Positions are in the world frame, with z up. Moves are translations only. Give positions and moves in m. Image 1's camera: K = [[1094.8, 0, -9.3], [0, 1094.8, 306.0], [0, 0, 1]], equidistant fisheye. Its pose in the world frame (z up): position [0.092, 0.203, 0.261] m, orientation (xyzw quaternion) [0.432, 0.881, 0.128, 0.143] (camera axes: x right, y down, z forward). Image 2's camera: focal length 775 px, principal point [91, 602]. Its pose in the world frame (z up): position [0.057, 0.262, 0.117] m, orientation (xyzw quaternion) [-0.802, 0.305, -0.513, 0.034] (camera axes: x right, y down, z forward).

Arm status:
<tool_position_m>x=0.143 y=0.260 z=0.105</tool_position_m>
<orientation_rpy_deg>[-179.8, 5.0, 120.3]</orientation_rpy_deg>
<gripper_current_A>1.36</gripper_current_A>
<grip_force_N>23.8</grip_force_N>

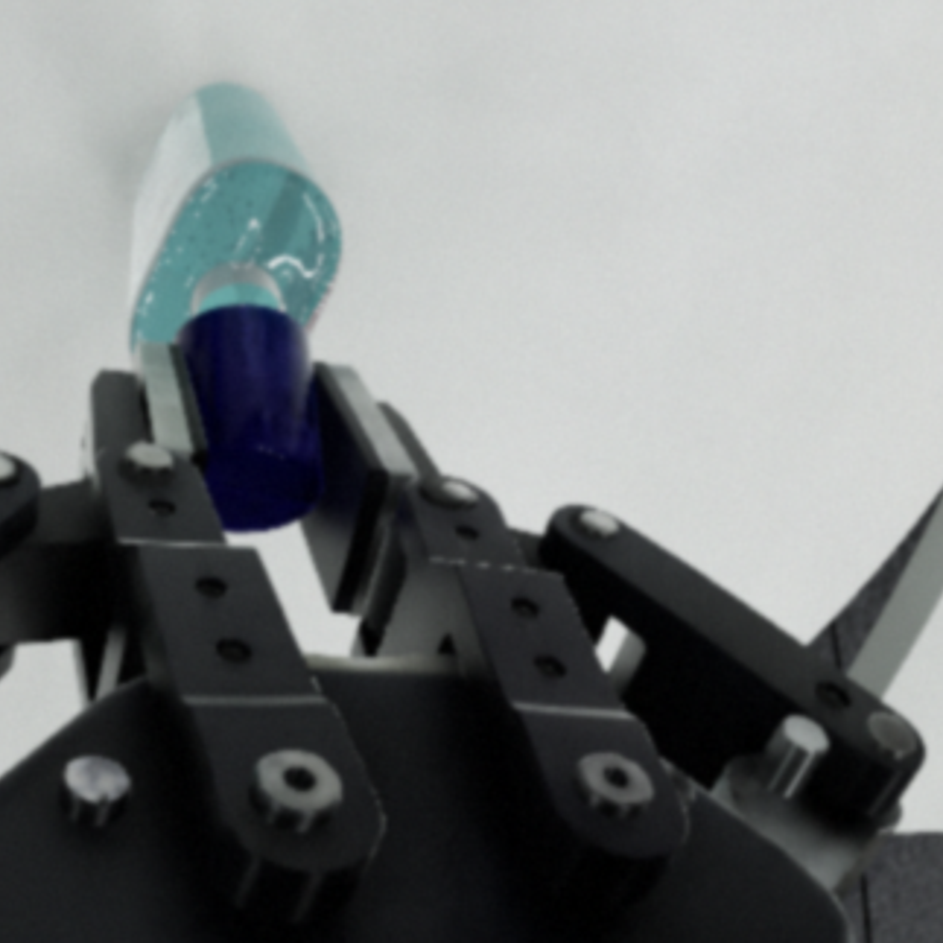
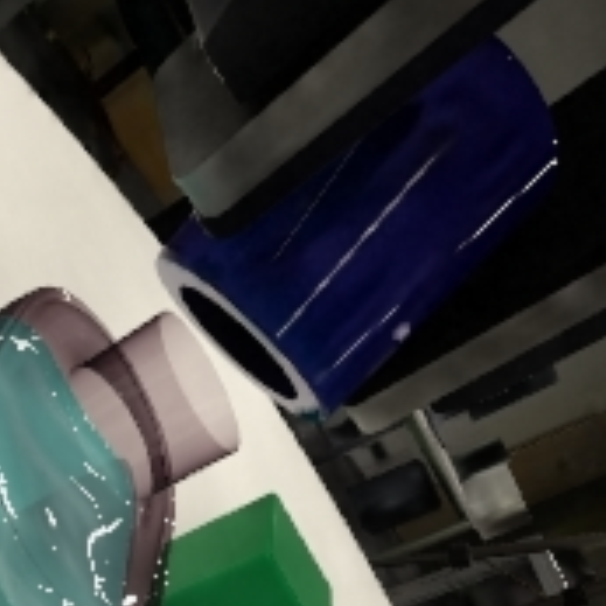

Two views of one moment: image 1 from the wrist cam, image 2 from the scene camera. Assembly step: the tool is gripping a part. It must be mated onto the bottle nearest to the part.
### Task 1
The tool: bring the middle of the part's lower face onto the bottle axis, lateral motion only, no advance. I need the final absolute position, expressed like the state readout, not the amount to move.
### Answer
x=0.142 y=0.259 z=0.105
